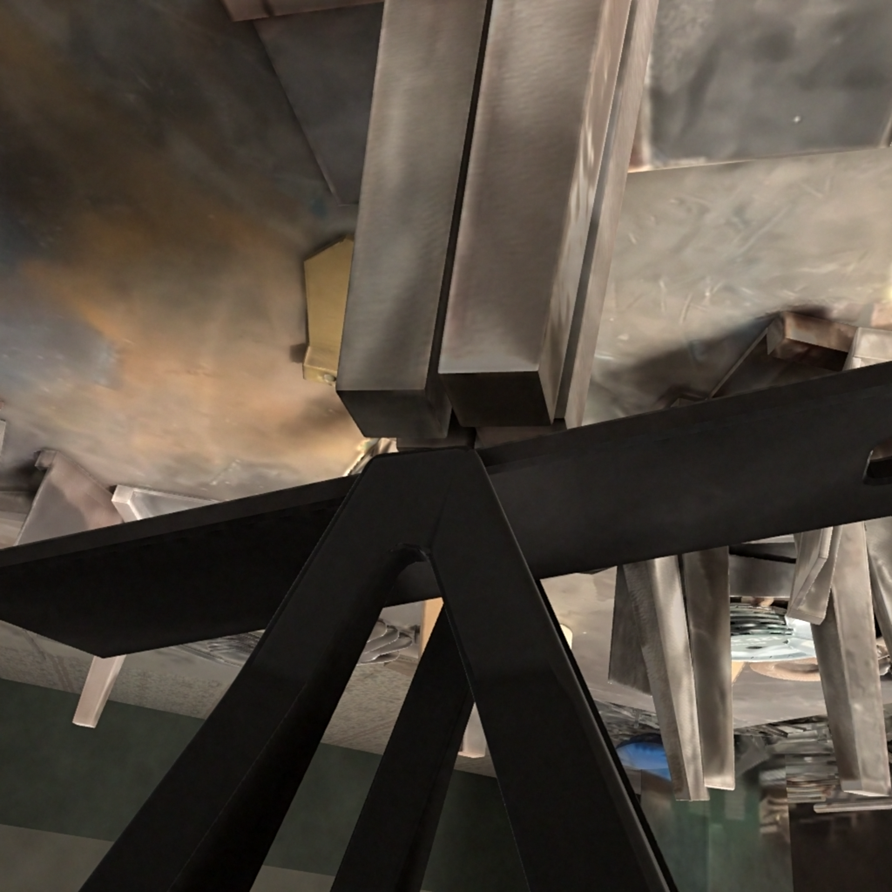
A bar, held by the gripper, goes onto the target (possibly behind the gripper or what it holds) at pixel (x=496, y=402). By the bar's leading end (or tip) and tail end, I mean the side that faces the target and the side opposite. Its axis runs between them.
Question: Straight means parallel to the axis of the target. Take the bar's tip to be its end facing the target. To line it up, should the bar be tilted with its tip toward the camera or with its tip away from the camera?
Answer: Tilt it 3° with its tip toward the camera.
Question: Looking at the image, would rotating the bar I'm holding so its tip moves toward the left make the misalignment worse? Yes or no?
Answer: Yes
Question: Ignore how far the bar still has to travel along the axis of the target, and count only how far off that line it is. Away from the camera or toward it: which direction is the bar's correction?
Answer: Toward the camera.
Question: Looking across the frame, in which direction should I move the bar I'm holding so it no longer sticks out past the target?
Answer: To the right.
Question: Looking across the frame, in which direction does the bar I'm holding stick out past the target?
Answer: To the left.
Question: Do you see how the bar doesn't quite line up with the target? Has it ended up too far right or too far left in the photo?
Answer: It's ended up too far left.
